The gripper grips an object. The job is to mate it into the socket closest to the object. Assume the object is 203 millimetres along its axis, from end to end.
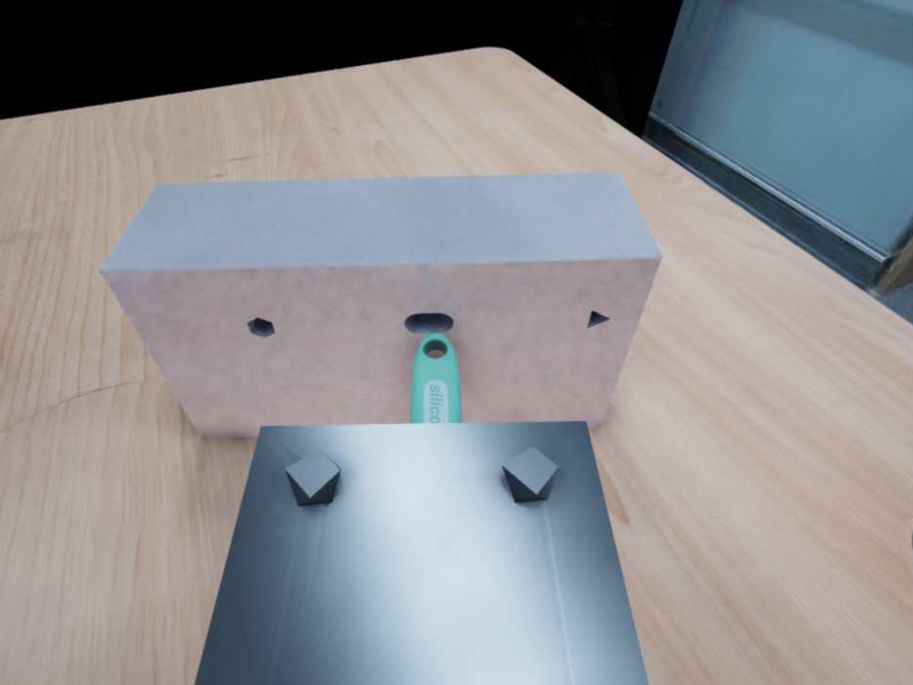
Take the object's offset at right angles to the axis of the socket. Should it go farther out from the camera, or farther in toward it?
Farther in toward the camera, 3 mm.
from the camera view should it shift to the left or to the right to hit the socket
to the left
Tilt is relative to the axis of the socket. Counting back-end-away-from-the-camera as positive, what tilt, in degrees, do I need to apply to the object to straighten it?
-5.4 degrees
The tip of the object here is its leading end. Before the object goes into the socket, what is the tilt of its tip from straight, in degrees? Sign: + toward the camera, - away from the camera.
+5.4°
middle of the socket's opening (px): (428, 323)
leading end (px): (435, 334)
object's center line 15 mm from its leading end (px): (435, 372)
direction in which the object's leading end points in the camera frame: [-0.01, -0.79, 0.61]
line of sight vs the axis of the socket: 43.7°
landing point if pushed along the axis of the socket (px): (435, 329)
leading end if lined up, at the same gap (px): (428, 329)
